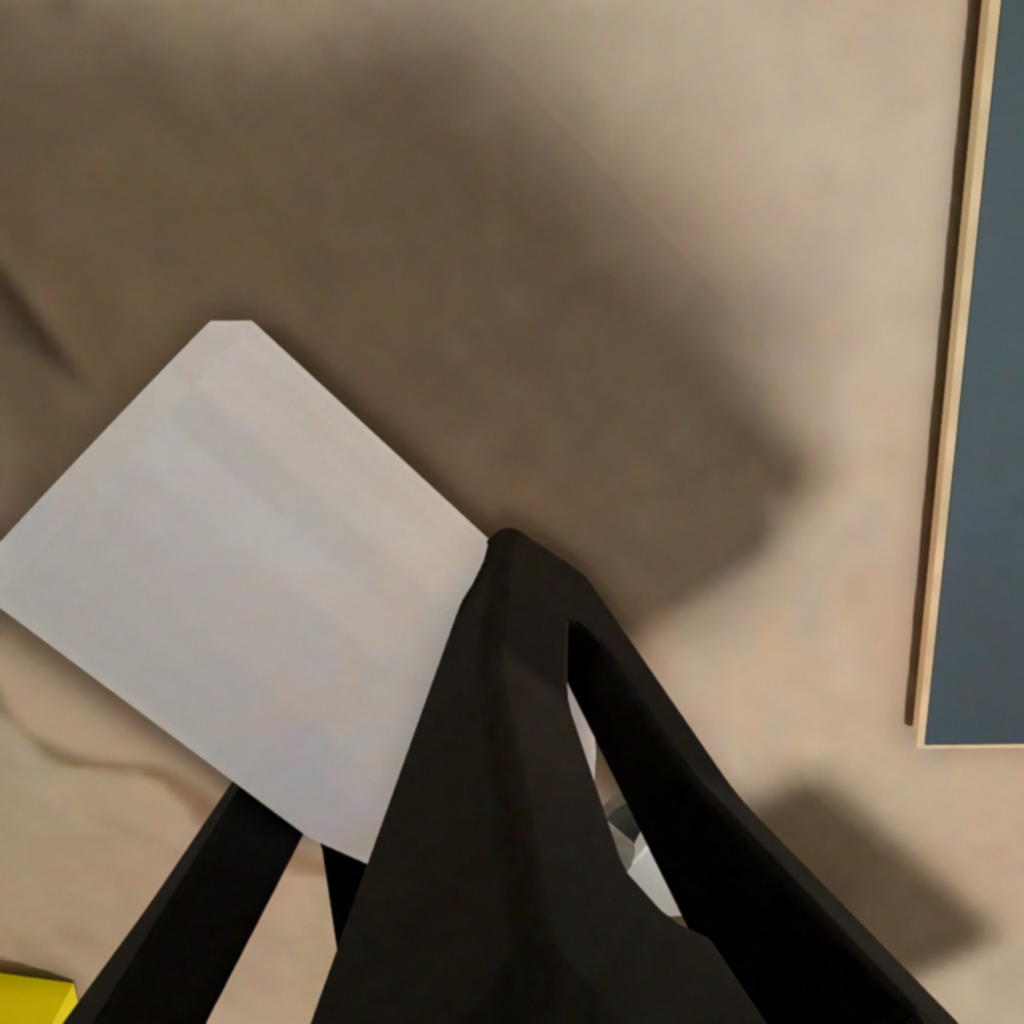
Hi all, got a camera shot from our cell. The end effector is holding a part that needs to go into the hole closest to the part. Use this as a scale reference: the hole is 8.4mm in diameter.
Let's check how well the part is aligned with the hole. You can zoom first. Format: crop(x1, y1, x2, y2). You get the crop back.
crop(470, 750, 710, 990)
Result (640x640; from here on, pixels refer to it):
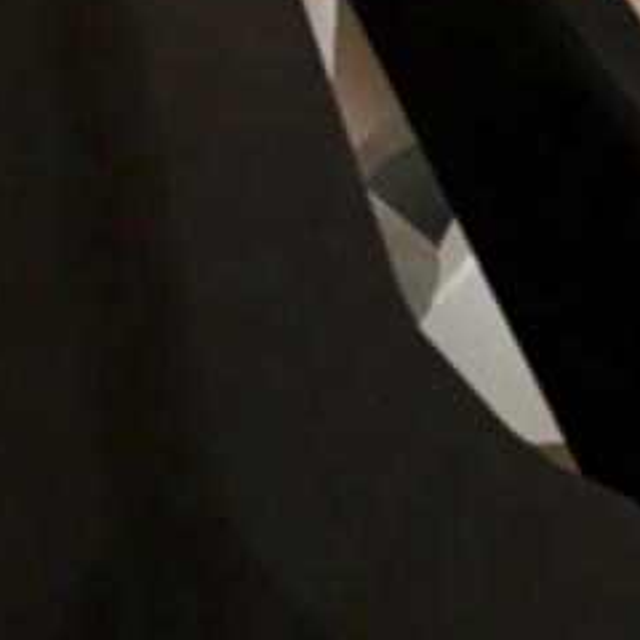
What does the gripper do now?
Shift the part 4 mm up in the image and 5 mm farther from the camera. Then push it straight in.
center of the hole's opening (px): (400,211)
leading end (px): (384,300)
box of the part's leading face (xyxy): [330, 237, 440, 366]
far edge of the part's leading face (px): (353,273)
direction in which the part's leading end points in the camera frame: [0.69, 0.65, 0.30]
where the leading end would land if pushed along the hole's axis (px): (391,306)
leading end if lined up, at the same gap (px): (393,205)
